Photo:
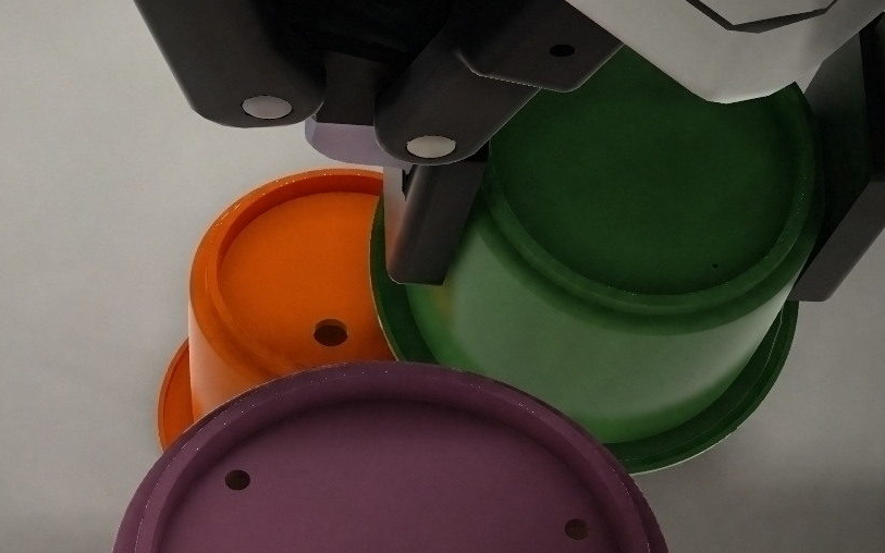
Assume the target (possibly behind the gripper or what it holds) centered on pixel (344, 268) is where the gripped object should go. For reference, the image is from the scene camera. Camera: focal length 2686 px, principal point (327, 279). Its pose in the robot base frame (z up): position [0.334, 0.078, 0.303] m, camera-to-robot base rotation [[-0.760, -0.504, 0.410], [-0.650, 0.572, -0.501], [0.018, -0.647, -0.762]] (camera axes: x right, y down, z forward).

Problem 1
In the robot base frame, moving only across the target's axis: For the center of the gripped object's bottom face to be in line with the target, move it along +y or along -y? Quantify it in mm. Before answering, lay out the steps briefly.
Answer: Move right ≈ -30.7 mm, along [-0.82, -0.57, 0.00]
Move farther from the camera ≈ 7.4 mm, along [0.57, -0.82, 0.00]
y: -30.7 × -0.57 + 7.4 × -0.82 = 11.4 mm
=> +y, 11.4 mm

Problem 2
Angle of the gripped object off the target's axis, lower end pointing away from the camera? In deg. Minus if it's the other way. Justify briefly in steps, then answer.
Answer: Lower end at (582, 274)
30 mm back along its center line: (634, 173)
If it were straight, that would be at (605, 110)
The difference has a component of 52.4 px closer to the camera
At about 6.2 px/mm, that's 52.4 / 6.2 = 8.5 mm
Its tail end leans asin(8.5 / 30) = 16° that way, so its lower end points farther from the camera
=> +16

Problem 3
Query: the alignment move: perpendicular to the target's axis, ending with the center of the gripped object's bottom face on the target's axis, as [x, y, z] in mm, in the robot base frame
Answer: [29.4, 11.6, 0.0]

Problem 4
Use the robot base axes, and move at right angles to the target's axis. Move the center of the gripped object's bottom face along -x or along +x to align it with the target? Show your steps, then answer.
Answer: Move right ≈ -30.7 mm, along [-0.82, -0.57, 0.00]
Move farther from the camera ≈ 7.4 mm, along [0.57, -0.82, 0.00]
x: -30.7 × -0.82 + 7.4 × 0.57 = 29.4 mm
=> +x

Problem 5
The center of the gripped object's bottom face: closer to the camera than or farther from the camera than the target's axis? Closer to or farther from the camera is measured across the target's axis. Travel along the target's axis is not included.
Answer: closer

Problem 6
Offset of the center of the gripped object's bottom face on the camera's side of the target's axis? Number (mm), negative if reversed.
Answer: +7.4

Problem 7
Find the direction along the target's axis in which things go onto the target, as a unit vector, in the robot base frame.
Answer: [0.00, 0.00, -1.00]

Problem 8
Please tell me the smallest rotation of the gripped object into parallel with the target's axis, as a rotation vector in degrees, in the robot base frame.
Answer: [9, 15, 0]

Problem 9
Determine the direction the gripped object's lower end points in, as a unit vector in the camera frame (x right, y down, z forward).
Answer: [-0.12, 0.39, 0.91]

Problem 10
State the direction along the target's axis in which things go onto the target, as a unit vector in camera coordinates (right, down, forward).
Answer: [-0.02, 0.65, 0.76]

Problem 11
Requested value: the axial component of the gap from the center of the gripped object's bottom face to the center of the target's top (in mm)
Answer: 11.4 mm

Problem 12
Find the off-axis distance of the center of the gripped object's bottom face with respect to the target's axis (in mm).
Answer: 31.6 mm
